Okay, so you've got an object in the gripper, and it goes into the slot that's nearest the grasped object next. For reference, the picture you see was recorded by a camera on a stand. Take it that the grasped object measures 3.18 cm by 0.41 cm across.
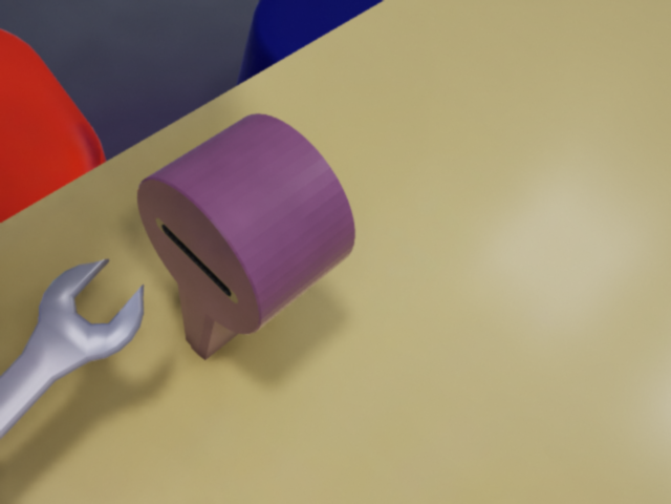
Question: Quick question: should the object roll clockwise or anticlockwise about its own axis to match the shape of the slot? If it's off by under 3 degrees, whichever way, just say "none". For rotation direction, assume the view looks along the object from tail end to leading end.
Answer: none

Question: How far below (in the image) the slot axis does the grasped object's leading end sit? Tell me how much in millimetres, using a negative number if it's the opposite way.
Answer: -9.1

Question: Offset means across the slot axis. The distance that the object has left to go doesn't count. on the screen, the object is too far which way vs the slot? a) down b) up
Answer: b

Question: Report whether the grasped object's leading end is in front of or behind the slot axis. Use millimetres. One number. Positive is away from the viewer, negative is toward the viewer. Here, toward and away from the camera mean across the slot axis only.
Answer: 15.0

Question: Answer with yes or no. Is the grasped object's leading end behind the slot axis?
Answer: Yes

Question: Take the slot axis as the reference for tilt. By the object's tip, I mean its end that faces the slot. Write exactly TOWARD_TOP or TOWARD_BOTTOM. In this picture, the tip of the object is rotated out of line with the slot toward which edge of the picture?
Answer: TOWARD_TOP

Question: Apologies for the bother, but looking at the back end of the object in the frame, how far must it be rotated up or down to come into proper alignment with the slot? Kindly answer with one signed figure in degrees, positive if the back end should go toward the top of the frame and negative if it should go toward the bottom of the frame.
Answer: +12°

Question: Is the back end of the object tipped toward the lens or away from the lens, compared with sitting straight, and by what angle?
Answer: Away from the lens, 7°

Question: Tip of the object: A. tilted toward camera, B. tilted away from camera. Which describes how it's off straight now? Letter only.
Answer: A

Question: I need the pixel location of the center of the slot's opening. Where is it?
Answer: [195, 260]

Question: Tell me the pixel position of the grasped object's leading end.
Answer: [127, 272]

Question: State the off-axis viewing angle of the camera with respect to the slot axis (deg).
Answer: 70

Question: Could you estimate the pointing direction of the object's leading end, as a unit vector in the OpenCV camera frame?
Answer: [0.60, -0.73, 0.34]

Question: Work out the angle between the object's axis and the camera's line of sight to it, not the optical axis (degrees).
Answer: 82

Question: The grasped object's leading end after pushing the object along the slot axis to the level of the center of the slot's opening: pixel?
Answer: [165, 245]
